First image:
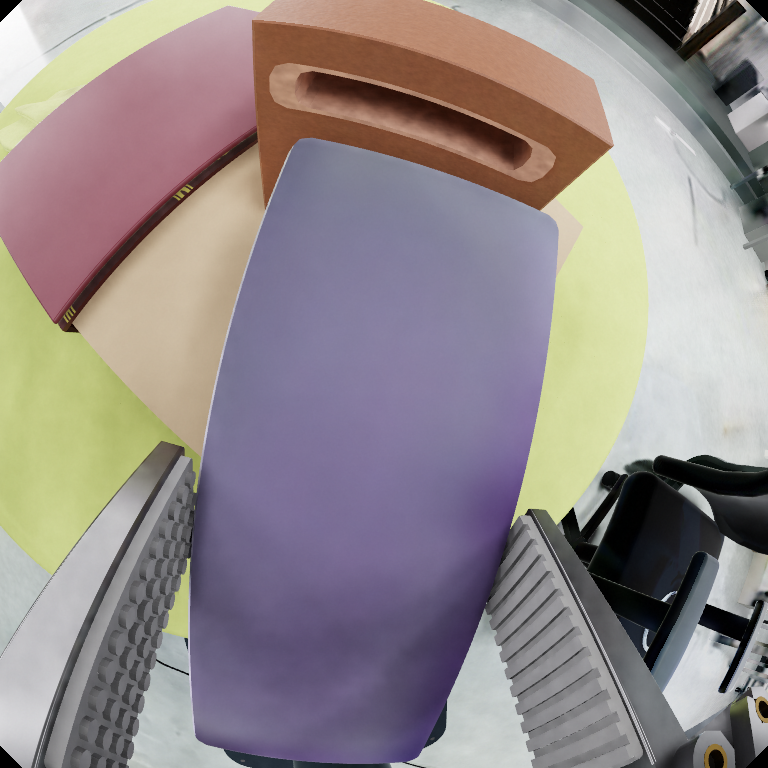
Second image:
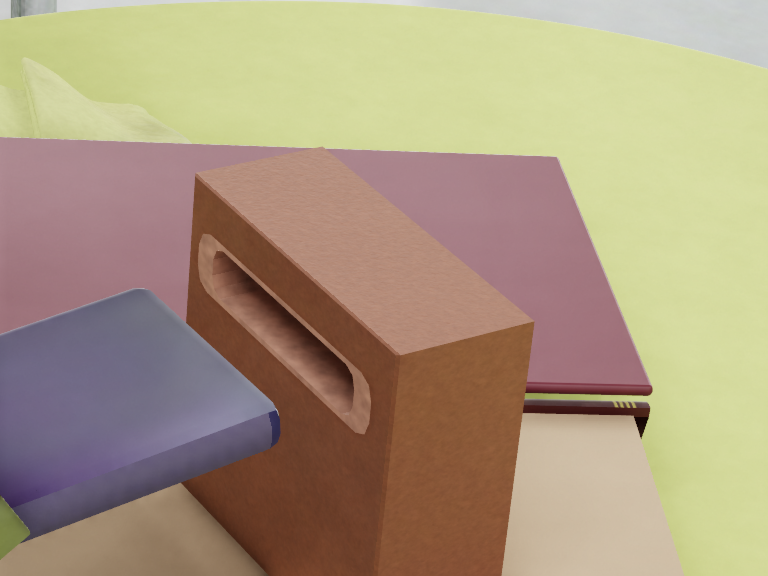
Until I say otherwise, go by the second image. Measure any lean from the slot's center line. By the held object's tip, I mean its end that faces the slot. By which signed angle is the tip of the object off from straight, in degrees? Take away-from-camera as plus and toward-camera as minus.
-3°
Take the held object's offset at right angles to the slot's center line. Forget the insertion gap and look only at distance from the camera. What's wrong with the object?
Too close to the camera.
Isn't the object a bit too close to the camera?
Yes
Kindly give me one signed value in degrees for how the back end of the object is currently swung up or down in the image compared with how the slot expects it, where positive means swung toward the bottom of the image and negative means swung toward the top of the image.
+6°
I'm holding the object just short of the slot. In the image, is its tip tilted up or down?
Up
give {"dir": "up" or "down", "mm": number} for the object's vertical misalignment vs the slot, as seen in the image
{"dir": "down", "mm": 3}
